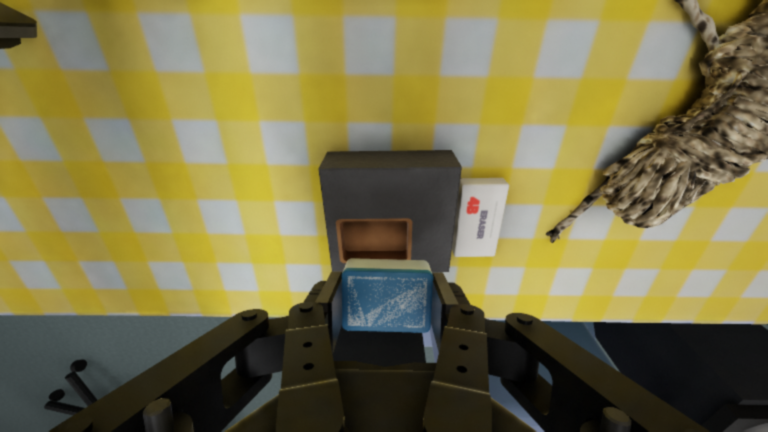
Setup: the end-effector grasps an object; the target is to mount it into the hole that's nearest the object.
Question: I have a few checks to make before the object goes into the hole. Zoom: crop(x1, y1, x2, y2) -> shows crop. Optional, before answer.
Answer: crop(310, 180, 490, 360)
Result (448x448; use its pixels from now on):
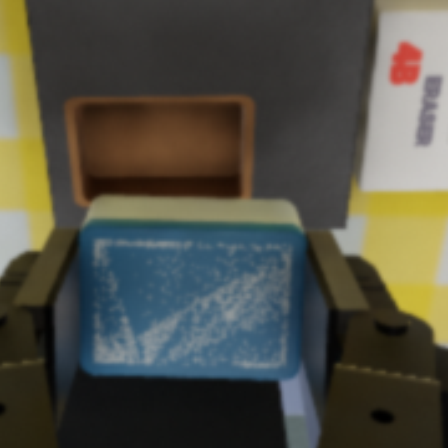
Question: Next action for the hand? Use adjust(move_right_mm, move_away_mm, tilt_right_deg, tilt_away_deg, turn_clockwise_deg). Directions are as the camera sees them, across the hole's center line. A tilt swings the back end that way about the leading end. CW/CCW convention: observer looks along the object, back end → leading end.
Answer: adjust(-7.8, 0.9, 1, 19, -2)
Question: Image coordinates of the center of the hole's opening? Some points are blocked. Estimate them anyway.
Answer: (161, 154)
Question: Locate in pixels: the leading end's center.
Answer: (191, 262)
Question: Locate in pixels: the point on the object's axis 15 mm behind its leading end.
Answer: (191, 295)
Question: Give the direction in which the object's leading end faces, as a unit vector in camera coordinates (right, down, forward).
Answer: [0.02, -0.20, 0.98]
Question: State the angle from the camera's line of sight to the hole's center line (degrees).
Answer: 35°
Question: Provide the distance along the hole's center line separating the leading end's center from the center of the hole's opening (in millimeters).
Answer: 40.9 mm
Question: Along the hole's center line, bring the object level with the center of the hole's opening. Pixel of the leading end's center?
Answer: (191, 152)
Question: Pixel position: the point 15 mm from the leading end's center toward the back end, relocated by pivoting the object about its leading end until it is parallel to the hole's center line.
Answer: (192, 316)
